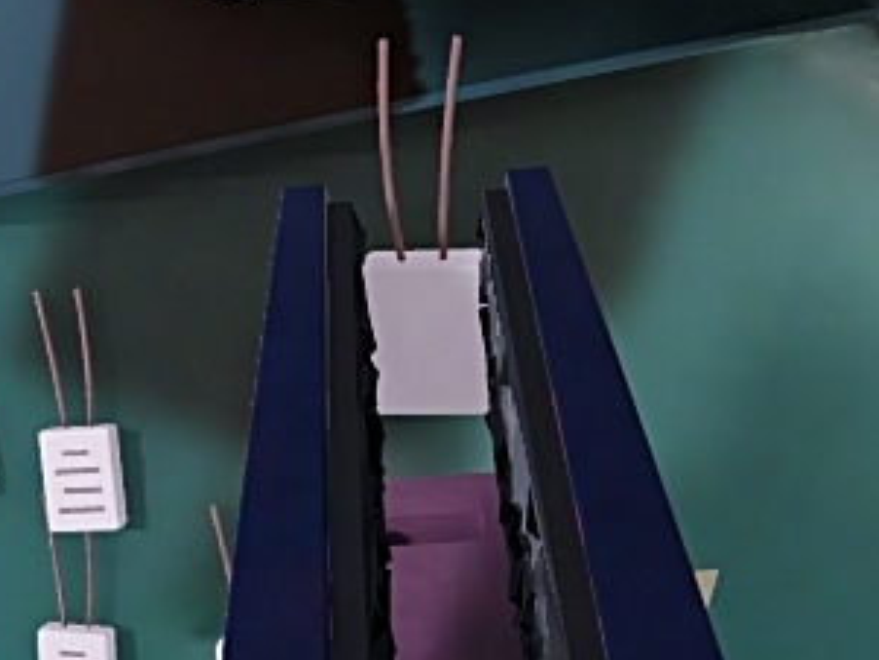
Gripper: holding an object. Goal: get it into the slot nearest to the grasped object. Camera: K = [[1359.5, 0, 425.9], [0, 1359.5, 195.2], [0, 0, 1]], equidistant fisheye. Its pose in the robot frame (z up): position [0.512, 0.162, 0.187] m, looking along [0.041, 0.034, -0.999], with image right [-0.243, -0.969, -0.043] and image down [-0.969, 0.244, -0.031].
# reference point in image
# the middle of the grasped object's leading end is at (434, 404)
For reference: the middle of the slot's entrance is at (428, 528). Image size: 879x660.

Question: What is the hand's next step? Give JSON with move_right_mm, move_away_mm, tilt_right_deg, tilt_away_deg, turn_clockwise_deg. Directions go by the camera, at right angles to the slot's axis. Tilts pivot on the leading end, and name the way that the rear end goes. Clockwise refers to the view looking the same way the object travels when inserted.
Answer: {"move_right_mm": -1.7, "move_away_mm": 4.7, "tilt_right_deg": -1, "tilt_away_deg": 1, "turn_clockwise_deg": -6}
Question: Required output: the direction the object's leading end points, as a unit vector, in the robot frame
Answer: [-0.91, 0.17, -0.38]
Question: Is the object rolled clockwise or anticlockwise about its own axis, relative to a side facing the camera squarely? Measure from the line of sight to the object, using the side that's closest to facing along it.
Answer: Clockwise
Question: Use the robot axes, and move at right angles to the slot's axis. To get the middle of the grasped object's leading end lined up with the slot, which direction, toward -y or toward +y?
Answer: +y
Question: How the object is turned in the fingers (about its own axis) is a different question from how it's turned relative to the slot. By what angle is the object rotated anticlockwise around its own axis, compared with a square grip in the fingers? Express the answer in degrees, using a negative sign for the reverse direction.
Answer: -10
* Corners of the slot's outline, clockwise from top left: (373, 517), (484, 510), (485, 540), (370, 547)
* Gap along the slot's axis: 16.6 mm
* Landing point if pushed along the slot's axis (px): (448, 553)
